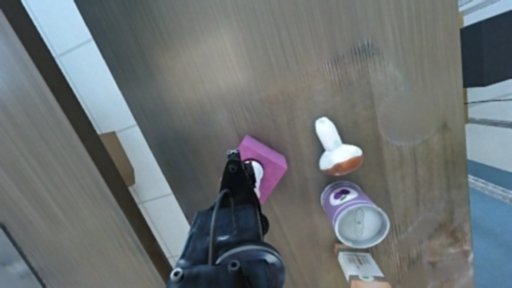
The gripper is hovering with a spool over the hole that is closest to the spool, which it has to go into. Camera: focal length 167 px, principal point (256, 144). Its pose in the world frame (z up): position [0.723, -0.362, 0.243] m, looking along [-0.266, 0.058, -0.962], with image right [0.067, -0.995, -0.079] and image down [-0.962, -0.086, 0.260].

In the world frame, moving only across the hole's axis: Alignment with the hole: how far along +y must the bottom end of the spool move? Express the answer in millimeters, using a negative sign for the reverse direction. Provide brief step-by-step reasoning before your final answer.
Move right ≈ -0.9 mm, along [-0.17, -0.99, 0.00]
Move to the far side ≈ 0.0 mm, along [-0.99, 0.17, 0.00]
y: -0.9 × -0.99 + 0.0 × 0.17 = 0.9 mm
Final answer: 0.9
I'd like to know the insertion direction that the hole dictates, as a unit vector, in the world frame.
[0.00, 0.00, -1.00]
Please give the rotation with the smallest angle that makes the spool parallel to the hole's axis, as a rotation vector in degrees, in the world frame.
[2, 4, 0]
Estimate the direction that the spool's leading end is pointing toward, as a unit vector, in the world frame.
[0.06, -0.03, -1.00]
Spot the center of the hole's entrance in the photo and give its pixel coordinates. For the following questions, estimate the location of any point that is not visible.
(251, 170)
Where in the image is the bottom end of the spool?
(251, 171)
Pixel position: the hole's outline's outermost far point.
(248, 181)
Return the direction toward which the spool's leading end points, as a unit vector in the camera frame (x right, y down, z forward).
[0.11, -0.32, 0.94]
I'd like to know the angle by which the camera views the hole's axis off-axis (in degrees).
25
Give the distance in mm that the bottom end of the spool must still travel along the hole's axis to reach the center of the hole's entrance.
Can't tell exactly at this size: probably 0 to 6 mm. A closer look would settle it.
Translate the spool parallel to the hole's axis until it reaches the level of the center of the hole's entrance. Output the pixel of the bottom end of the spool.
(251, 170)
